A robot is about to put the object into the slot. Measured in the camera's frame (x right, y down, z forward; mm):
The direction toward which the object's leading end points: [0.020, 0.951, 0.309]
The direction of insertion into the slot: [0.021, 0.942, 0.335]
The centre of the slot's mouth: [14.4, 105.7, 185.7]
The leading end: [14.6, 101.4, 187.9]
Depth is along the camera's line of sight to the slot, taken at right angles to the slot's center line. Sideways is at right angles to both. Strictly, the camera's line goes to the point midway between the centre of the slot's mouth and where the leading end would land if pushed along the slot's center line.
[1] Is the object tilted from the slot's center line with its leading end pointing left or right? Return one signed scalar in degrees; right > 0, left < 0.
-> 0

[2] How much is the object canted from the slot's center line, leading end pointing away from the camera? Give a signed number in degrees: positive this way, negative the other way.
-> -2

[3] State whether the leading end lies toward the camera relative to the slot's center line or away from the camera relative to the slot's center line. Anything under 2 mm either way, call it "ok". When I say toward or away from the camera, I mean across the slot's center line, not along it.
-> away
